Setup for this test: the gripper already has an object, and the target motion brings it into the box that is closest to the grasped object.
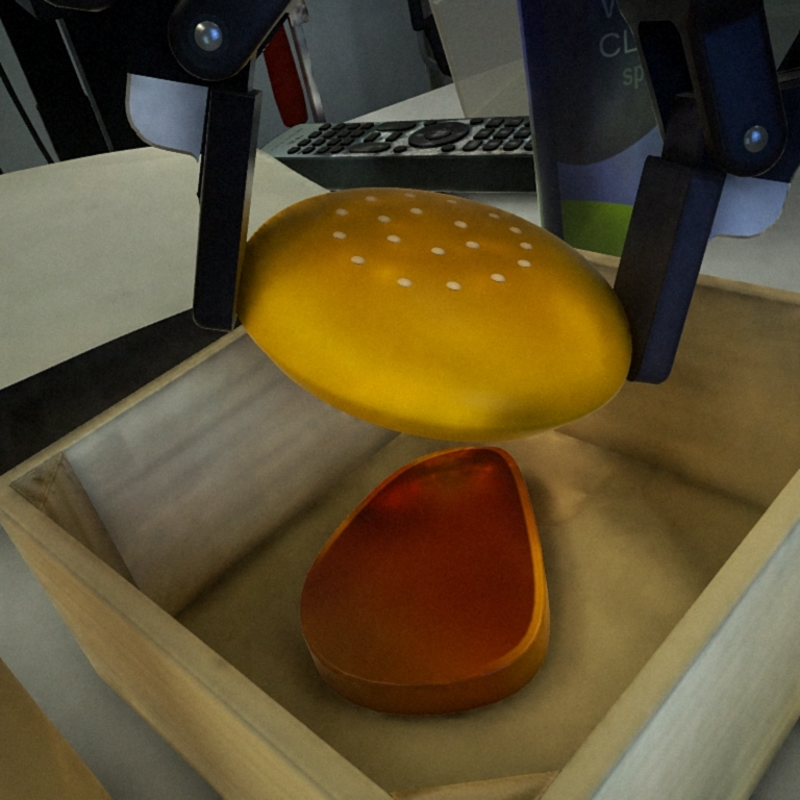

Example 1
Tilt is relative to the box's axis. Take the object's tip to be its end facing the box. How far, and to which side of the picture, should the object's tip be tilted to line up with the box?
21.2° to the right
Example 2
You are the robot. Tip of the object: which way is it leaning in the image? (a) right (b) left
b
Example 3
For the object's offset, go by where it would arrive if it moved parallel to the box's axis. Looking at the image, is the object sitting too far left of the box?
No
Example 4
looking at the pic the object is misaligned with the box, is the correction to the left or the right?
to the left
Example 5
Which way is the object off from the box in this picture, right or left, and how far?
Right, 1 mm
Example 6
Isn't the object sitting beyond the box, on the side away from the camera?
Yes
